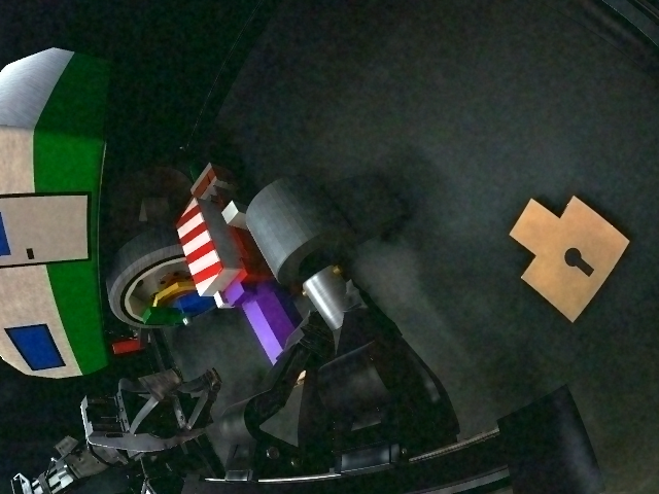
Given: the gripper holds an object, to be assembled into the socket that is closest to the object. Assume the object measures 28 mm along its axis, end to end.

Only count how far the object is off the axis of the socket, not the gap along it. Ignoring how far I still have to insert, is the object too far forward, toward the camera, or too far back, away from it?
It's too far back.

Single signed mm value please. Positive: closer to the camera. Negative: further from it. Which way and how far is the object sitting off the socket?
-2.1

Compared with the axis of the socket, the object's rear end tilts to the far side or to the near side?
Far side

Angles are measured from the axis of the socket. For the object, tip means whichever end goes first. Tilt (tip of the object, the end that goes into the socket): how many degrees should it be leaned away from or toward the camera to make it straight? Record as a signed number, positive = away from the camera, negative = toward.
15°

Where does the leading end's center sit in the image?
[317, 274]

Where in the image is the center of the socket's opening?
[317, 259]

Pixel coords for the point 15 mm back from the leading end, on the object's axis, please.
[333, 299]

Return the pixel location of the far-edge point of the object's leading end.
[318, 276]

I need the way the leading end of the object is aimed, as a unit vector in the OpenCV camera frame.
[-0.55, -0.82, 0.16]

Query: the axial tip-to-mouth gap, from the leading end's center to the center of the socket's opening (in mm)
6.3

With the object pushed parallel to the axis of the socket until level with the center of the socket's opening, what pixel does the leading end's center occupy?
[311, 265]

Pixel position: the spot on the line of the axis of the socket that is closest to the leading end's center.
[324, 268]

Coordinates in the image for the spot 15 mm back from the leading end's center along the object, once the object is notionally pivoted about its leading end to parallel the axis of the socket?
[332, 298]

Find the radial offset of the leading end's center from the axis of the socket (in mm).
5.0
